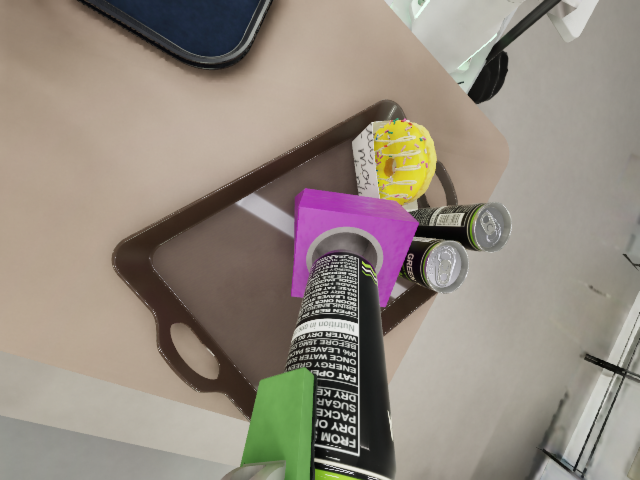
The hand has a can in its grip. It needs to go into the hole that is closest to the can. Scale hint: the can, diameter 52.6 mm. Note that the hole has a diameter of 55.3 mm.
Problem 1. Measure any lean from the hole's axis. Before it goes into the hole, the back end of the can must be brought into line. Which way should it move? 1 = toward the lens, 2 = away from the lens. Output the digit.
1
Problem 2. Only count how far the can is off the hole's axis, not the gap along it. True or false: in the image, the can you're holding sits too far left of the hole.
True
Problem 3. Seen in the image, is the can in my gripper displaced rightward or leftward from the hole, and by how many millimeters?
Leftward, 1.7 mm
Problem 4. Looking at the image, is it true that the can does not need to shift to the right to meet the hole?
No
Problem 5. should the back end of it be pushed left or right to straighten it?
right
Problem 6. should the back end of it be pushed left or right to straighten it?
right
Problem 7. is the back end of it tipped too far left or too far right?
left
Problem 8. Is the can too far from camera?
Yes
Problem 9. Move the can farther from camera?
No
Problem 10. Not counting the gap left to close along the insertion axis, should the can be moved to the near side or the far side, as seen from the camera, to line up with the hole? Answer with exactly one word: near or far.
near
